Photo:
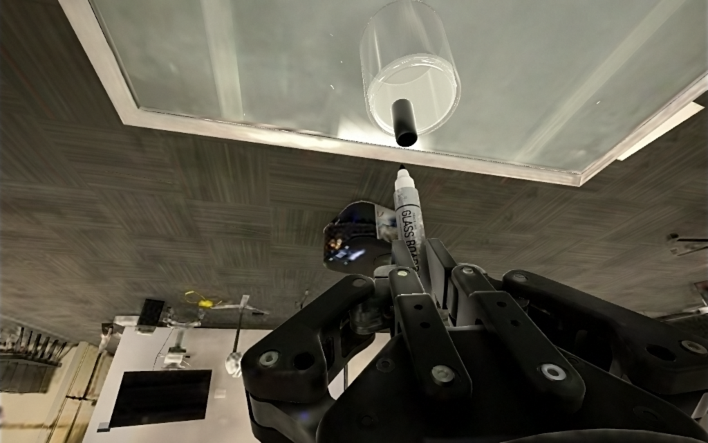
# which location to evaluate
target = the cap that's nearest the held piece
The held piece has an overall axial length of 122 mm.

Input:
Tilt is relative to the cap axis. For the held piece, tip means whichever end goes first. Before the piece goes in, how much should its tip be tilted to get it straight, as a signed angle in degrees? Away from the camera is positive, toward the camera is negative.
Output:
+3°
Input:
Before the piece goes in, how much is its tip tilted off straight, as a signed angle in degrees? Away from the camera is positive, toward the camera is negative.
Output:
-3°
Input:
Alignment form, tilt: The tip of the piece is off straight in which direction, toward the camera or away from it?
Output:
The tip is off straight by 3° toward the camera.
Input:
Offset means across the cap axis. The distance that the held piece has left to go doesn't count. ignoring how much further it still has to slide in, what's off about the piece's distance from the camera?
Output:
it's too close
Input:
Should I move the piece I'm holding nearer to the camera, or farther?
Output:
I should move it farther.
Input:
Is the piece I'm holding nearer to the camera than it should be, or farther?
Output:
It's nearer than it should be.
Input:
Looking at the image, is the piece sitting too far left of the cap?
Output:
Yes
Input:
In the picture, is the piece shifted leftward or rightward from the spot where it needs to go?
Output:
It's shifted leftward.
